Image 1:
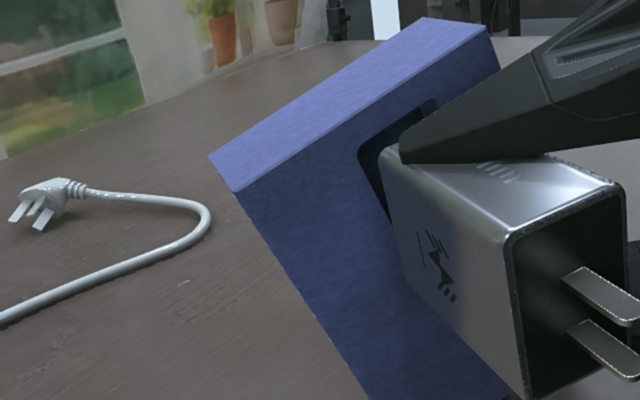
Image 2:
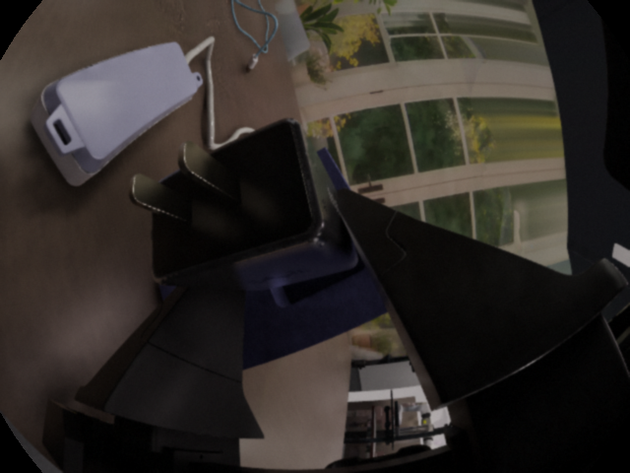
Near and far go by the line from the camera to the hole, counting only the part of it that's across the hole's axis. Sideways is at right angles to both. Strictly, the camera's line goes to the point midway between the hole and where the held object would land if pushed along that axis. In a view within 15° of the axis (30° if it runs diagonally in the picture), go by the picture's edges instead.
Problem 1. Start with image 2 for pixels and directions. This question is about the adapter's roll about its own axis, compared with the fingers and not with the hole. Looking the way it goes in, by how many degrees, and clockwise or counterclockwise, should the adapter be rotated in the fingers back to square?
It should be rotated 5° counterclockwise back to square.
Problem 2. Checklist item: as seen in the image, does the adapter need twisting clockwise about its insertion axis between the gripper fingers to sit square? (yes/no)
No
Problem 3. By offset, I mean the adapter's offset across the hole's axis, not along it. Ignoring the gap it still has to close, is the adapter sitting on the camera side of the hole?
No
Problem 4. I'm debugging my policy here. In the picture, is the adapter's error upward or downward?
Upward
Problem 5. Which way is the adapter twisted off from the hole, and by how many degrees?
Clockwise, 12°
